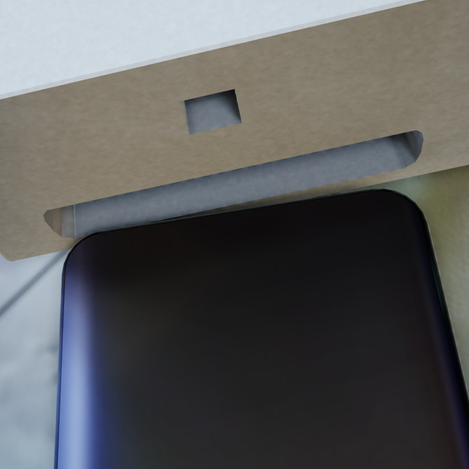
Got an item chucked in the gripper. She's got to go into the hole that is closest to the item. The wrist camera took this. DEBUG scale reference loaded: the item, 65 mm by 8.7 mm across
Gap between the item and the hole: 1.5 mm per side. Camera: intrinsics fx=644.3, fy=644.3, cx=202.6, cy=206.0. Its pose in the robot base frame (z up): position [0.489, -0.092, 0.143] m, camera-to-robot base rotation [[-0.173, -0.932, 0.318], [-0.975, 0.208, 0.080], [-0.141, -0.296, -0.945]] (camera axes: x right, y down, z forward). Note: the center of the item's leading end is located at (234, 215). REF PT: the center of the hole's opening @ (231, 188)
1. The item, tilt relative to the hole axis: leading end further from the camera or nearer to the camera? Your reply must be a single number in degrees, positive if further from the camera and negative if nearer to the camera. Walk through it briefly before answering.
If it were straight, the item would be seen about 61° from end-on
It's seen about 65° from end-on
Its rear end leans 65 - 61 = 4° further from the camera, so its leading end points nearer to the camera
Final answer: -4
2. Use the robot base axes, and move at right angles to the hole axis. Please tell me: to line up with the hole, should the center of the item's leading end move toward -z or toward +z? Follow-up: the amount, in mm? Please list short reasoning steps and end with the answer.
Move to the right ≈ 0.4 mm, along [-0.01, -1.00, -0.04]
Move further from the camera ≈ -4.5 mm, along [-0.21, 0.04, -0.98]
z: 0.4 × -0.04 + -4.5 × -0.98 = 4.4 mm
Final answer: 4.4 mm +z
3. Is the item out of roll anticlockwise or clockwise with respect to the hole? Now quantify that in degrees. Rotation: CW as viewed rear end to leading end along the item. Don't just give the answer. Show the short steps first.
Across its leading end, its midline runs from (85, 237) to (396, 190)
Matched to the hole, that would run from (82, 234) to (396, 195)
So it's rolled about 3° anticlockwise
Final answer: 3 degrees anticlockwise
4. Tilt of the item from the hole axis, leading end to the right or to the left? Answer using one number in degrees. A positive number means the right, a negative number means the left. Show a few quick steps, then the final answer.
Leading end at (234, 215)
30 mm back along its center line: (249, 382)
If it were straight, that would be at (265, 377)
The difference has a component of 17.1 px to the left
At about 6.24 px/mm, that's 17.1 / 6.24 = 2.7 mm
Its rear end leans asin(2.7 / 30) = 5° that way, so its leading end points to the right
Final answer: 5
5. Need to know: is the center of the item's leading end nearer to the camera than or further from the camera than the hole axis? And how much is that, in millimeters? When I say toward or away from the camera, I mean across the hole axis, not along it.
4.5 mm further
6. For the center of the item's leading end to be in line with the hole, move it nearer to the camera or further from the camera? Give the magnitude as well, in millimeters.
4.5 mm nearer
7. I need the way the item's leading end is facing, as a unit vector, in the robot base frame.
[0.98, -0.09, -0.15]
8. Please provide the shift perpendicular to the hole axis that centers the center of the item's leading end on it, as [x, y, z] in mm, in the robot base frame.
[0.9, -0.6, 4.3]
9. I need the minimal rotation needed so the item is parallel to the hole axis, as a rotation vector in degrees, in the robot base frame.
[1, 3, 5]
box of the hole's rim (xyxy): [38, 127, 426, 241]
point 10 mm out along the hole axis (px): (241, 237)
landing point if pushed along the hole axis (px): (231, 201)
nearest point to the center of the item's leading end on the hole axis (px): (234, 202)
